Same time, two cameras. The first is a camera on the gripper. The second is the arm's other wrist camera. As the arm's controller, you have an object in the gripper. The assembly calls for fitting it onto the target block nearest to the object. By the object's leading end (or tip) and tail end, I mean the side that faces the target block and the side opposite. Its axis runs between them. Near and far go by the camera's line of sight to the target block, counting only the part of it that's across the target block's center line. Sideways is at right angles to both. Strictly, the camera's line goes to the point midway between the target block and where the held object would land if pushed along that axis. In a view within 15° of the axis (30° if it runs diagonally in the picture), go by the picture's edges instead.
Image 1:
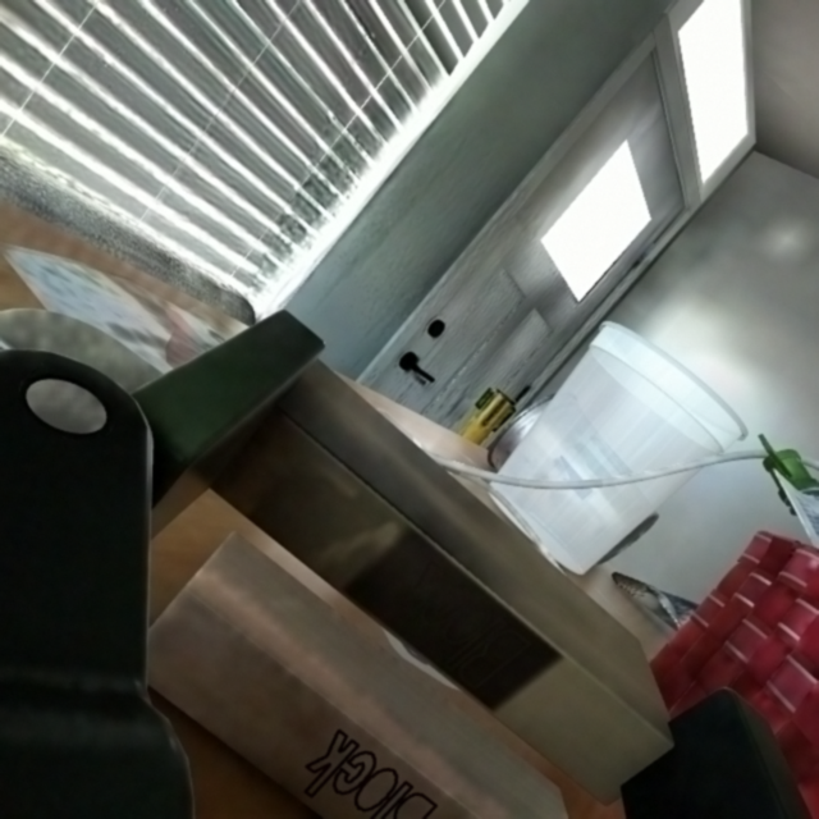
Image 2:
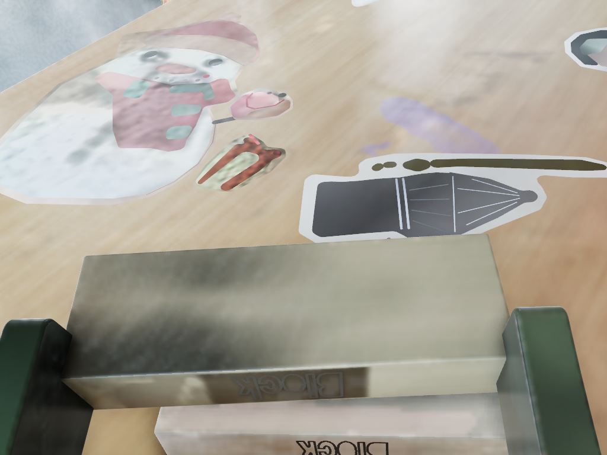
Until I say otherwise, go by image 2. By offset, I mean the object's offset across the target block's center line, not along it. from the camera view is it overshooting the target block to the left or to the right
to the left
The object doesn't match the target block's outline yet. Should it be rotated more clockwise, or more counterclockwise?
It should be rotated more clockwise.
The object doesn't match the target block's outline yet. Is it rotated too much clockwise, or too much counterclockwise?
It's rotated too much counterclockwise.
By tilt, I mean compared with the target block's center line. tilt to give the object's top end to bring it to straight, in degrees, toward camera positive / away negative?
-10°
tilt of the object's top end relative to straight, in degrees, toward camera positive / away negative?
+10°
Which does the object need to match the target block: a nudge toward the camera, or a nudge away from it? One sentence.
It needs a nudge toward the camera.
